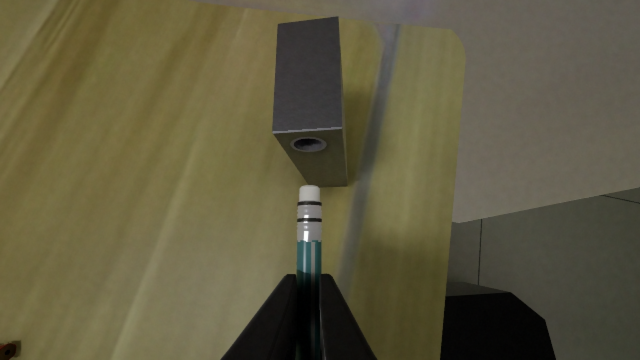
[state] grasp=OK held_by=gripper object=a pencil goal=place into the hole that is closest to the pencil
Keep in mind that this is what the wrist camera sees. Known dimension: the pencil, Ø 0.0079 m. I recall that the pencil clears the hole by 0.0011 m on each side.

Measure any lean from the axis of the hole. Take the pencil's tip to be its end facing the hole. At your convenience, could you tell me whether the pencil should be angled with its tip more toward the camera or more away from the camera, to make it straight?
Away

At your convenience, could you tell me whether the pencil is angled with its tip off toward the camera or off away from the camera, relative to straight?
Toward

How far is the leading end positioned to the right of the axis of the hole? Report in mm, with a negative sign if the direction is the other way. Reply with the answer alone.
0.5

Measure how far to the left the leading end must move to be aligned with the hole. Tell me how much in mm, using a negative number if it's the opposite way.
0.5

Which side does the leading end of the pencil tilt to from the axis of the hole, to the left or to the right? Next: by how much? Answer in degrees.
0°

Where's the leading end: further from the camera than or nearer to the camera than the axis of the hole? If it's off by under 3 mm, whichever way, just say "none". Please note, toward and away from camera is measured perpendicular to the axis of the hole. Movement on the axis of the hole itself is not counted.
none
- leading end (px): x=309, y=186
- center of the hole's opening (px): x=308, y=144
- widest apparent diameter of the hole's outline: 29 px
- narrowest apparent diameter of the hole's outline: 12 px
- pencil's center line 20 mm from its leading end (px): x=309, y=250
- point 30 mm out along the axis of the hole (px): x=307, y=234
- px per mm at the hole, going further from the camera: 1.2
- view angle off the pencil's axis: 78°
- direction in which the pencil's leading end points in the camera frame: [0.00, -0.97, 0.23]
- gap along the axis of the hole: 14.9 mm
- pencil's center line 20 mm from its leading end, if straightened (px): x=309, y=250
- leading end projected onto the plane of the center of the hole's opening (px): x=309, y=145
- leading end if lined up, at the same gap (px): x=308, y=186
